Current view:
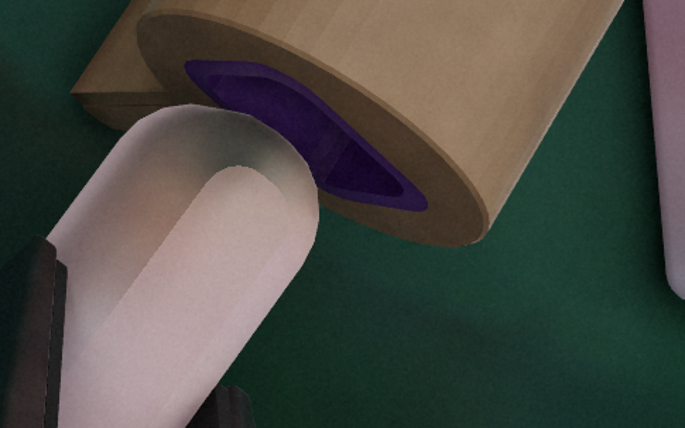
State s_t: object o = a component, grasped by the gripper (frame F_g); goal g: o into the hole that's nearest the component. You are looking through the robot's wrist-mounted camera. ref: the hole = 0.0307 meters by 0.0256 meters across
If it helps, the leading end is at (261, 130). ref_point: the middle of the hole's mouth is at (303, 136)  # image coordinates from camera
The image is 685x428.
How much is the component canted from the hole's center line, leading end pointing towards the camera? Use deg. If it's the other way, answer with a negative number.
5

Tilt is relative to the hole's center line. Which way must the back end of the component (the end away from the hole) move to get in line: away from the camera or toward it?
Toward it

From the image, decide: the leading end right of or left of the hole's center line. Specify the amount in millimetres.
Left, 5.8 mm

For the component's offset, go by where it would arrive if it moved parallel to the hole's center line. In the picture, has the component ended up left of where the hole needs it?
Yes

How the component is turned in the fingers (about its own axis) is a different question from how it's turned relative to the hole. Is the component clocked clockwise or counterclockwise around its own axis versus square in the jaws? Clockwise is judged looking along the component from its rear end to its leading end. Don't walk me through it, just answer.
Clockwise

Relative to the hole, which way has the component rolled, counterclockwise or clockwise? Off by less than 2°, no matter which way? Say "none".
Counterclockwise

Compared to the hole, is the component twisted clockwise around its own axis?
No

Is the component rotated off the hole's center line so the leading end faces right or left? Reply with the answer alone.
Right

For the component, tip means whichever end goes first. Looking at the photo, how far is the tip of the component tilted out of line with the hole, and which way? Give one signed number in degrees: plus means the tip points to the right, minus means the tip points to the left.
4°

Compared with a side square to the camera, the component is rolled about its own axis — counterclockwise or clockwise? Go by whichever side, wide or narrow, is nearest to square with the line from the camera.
Clockwise
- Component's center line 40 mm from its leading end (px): (105, 344)
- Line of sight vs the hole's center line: 73°
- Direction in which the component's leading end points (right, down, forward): [0.59, -0.80, 0.11]
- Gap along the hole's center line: 3.0 mm
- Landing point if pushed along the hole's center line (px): (271, 115)
